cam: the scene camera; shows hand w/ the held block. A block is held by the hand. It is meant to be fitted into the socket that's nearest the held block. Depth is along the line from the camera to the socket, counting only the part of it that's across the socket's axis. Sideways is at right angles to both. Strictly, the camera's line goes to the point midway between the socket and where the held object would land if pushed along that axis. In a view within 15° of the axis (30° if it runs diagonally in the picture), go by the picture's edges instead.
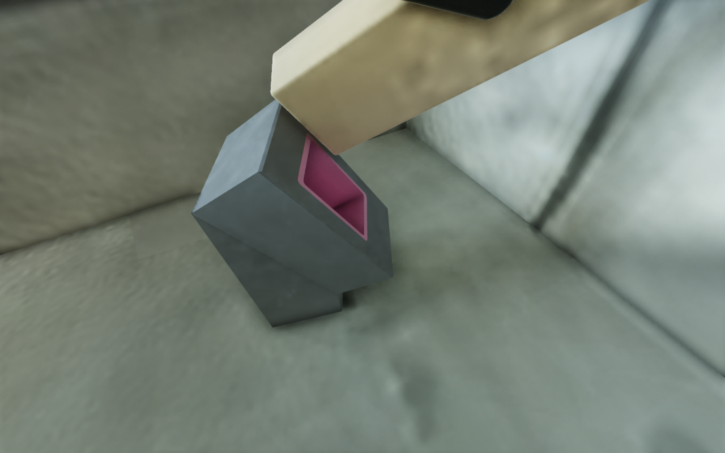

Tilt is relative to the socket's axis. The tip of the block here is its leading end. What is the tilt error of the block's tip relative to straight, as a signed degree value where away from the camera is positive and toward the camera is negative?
-2°
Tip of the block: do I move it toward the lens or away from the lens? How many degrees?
Away from the lens, 2°
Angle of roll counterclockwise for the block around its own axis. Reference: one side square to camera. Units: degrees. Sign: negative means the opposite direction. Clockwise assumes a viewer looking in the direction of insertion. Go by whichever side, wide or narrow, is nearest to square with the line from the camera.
32
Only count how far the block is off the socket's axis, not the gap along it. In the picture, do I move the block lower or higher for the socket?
Move it lower in the picture.
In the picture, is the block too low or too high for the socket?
It's too high in the picture.
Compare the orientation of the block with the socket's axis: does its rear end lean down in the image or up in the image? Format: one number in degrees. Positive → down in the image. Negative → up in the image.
1
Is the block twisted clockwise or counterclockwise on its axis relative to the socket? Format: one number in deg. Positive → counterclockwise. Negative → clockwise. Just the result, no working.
11
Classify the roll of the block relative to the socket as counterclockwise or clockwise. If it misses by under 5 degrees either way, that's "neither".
counterclockwise
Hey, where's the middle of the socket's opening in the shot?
(338, 189)
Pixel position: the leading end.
(305, 109)
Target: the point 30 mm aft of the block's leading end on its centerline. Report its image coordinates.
(412, 41)
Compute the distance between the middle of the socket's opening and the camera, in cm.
8.0 cm
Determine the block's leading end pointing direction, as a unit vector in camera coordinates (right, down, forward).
[-0.86, 0.34, 0.39]
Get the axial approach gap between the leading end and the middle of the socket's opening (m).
0.0024 m
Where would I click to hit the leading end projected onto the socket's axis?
(345, 186)
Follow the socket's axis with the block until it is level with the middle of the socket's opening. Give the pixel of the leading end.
(299, 114)
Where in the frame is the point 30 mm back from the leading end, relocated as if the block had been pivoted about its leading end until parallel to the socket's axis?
(410, 37)
